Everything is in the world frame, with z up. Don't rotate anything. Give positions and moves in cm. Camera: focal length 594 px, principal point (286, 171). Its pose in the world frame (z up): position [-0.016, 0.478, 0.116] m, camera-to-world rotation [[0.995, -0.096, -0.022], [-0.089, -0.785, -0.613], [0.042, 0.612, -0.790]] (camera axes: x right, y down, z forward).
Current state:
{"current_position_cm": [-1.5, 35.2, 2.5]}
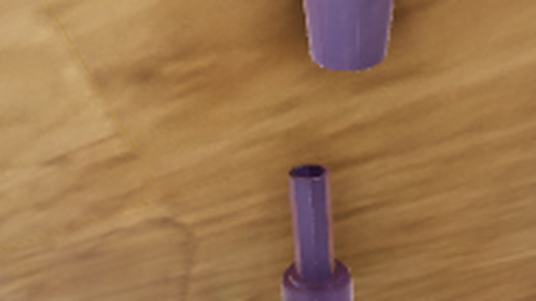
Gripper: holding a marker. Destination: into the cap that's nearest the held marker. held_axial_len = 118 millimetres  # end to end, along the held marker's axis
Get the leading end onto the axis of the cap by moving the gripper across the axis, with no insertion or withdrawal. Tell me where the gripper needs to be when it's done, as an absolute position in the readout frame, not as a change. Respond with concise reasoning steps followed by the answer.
Now at [-1.5, 35.2, 2.5]
Move by [0.9, 0.0, -0.5]
x: -1.5 + 0.9 = -0.6
y: 35.2 + 0.0 = 35.2
z: 2.5 - 0.5 = 2.0
Answer: [-0.6, 35.2, 2.0]
